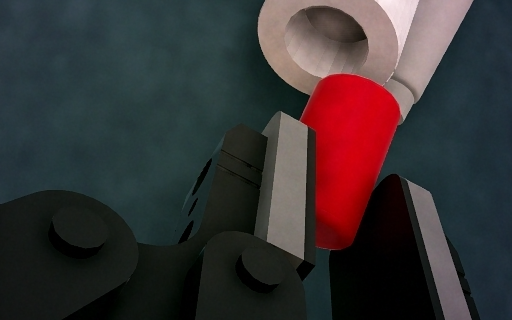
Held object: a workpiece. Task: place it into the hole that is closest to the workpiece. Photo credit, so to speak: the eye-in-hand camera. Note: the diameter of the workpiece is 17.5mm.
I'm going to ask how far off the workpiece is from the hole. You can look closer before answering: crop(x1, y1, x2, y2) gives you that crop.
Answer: crop(230, 0, 500, 270)
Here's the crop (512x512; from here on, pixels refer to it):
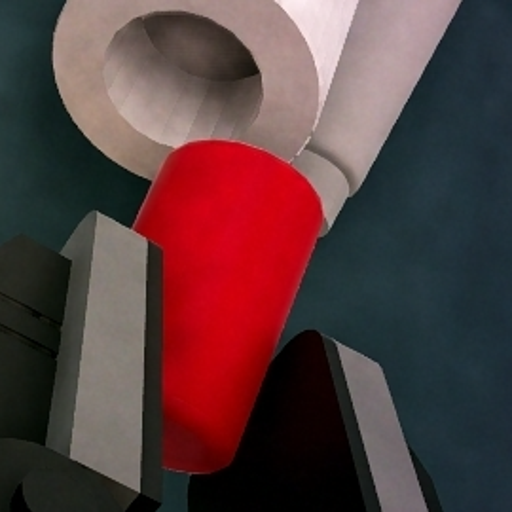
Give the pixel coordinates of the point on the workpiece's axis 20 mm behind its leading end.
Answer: x=175, y=352
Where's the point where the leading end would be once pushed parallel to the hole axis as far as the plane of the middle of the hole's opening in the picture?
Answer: x=272, y=113
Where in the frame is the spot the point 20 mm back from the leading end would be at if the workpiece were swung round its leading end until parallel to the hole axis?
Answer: x=192, y=323
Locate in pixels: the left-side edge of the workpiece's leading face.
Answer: x=165, y=154
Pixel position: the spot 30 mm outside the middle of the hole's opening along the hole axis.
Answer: x=95, y=261
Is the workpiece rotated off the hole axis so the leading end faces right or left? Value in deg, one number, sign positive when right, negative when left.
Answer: 0
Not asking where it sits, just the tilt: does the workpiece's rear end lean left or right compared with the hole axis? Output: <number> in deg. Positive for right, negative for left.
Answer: 0
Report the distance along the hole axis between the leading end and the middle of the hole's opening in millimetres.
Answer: 13.3 mm
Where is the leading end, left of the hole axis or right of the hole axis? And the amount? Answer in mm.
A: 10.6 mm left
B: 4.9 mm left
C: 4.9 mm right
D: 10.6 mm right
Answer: D
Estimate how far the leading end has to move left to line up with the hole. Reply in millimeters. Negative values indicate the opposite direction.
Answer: 10.6
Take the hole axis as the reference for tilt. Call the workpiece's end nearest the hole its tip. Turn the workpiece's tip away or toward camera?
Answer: away
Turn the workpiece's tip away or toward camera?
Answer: away
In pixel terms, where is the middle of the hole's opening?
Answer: x=181, y=83
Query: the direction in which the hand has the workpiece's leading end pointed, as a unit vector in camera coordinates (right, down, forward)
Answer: [0.40, -0.83, 0.39]
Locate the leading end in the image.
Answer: x=244, y=188
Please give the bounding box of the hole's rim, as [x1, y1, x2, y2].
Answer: [103, 10, 262, 149]
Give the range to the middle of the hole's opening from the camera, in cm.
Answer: 13.2 cm
